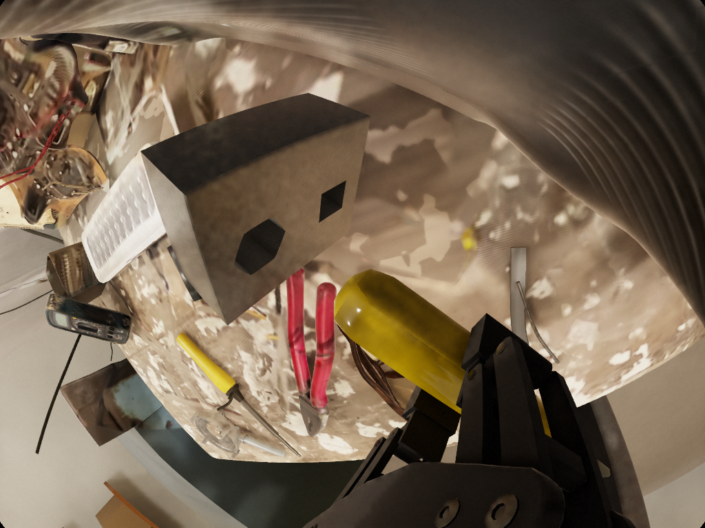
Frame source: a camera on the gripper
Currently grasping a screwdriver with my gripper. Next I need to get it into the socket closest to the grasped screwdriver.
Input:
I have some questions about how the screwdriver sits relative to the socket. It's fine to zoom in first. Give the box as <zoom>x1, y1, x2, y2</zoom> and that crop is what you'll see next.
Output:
<zoom>120, 30, 510, 420</zoom>
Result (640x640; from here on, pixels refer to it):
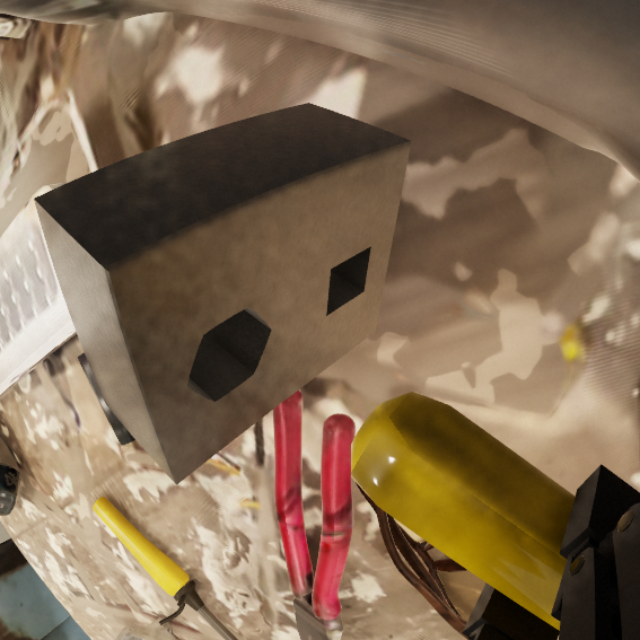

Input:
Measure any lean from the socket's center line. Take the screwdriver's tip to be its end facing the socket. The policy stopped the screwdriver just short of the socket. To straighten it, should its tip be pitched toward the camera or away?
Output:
Its tip should be pitched away from the camera.

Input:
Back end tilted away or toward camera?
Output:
away

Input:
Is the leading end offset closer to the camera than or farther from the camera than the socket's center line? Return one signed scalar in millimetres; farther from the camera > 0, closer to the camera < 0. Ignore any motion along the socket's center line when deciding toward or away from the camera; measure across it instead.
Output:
-6.7

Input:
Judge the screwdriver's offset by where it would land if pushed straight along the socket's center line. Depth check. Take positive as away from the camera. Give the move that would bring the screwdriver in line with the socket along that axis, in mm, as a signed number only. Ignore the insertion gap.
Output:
+6.7

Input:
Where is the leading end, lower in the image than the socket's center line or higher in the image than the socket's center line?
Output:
Higher

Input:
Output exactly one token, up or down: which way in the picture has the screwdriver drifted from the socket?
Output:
up
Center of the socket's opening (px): (230, 356)
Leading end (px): (368, 423)
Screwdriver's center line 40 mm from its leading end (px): (525, 538)
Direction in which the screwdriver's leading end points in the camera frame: [-0.80, -0.57, 0.18]
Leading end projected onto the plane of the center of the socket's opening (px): (236, 323)
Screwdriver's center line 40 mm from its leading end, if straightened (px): (529, 541)
